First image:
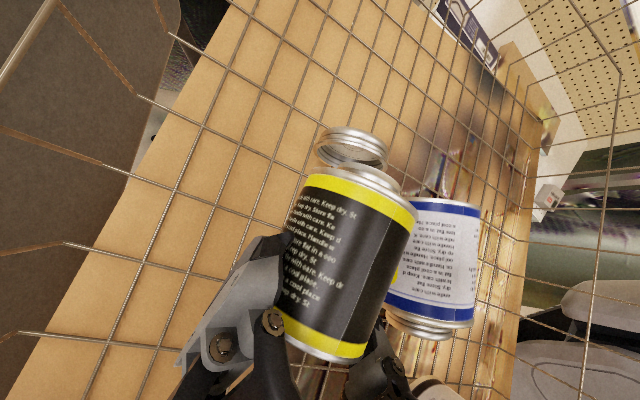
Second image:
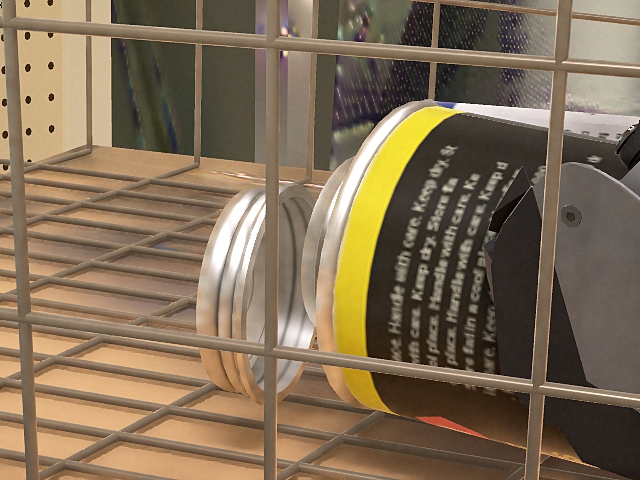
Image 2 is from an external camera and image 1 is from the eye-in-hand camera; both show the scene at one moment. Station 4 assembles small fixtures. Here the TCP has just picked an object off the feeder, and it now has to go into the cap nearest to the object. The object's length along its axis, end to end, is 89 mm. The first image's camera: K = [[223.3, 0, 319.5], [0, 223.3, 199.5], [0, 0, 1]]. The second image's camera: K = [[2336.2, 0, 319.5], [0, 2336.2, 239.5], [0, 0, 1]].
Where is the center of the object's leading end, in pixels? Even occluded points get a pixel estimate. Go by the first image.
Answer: [368, 179]
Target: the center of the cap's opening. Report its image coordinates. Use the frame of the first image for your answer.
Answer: [349, 161]
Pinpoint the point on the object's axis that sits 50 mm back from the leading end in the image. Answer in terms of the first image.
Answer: [334, 255]
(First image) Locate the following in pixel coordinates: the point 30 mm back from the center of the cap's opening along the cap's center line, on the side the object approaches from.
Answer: [336, 205]
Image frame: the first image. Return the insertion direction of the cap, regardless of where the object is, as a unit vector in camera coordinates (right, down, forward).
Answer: [0.29, -0.94, 0.16]
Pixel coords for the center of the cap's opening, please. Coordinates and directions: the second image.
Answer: [285, 295]
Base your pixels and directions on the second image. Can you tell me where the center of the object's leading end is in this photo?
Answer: [346, 243]
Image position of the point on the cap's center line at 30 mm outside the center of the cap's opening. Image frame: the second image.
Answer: [415, 313]
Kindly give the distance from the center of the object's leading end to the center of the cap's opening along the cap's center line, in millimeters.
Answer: 9.7 mm
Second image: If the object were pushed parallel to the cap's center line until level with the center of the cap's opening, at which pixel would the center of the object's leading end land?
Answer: [305, 238]
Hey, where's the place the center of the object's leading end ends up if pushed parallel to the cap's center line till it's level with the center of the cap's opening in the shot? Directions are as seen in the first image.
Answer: [372, 164]
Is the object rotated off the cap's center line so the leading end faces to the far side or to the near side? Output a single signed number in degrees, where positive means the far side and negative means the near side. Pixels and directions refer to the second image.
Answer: +6.9
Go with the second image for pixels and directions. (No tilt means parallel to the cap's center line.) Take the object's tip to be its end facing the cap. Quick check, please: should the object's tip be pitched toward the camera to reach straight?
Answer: Yes
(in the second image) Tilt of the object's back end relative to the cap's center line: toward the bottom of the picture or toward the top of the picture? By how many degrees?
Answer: Down, 5.0°
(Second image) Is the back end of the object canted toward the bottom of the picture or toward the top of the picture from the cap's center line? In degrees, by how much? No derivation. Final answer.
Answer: Down, 5.0°
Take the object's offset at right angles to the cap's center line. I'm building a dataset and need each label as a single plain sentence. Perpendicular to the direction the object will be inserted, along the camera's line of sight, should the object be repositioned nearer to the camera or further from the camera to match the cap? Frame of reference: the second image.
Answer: It should be repositioned nearer to the camera.
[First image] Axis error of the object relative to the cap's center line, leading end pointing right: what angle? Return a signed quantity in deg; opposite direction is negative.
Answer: +8.5
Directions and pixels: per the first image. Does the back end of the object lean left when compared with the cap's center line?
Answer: Yes
